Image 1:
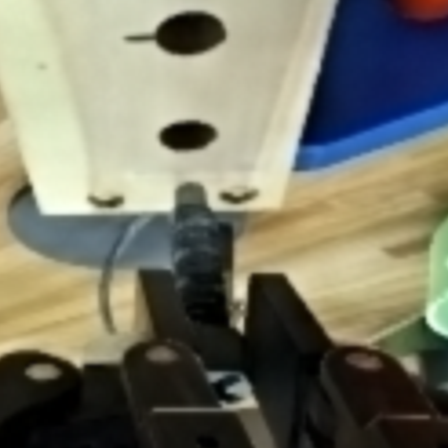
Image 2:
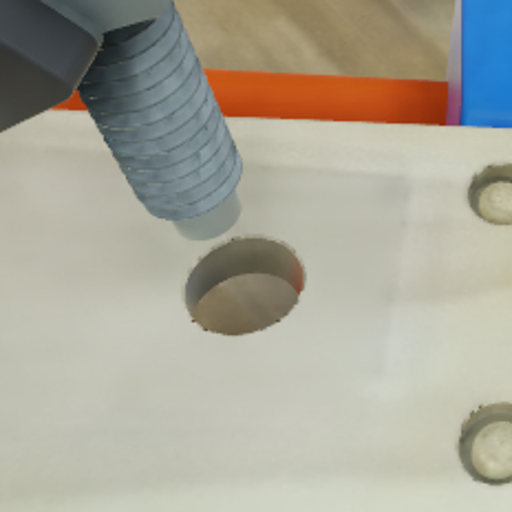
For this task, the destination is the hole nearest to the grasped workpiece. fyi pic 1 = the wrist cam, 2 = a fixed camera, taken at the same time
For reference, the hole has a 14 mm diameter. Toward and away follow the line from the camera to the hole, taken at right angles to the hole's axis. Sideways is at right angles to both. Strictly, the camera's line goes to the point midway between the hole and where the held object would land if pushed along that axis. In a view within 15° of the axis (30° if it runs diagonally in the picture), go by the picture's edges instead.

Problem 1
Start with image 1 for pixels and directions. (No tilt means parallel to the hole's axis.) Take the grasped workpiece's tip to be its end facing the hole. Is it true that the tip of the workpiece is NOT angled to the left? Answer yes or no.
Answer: no
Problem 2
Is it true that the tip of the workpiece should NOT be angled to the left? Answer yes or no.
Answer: yes
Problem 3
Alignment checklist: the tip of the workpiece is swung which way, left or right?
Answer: left
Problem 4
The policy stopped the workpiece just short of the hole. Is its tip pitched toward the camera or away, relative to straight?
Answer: Its tip is pitched away from the camera.
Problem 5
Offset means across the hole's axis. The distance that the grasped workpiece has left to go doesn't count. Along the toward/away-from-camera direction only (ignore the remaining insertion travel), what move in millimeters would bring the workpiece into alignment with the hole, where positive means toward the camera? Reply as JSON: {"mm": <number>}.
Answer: {"mm": -3.4}
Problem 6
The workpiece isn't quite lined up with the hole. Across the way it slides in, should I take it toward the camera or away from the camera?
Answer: away
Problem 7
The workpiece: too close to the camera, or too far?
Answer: Too close
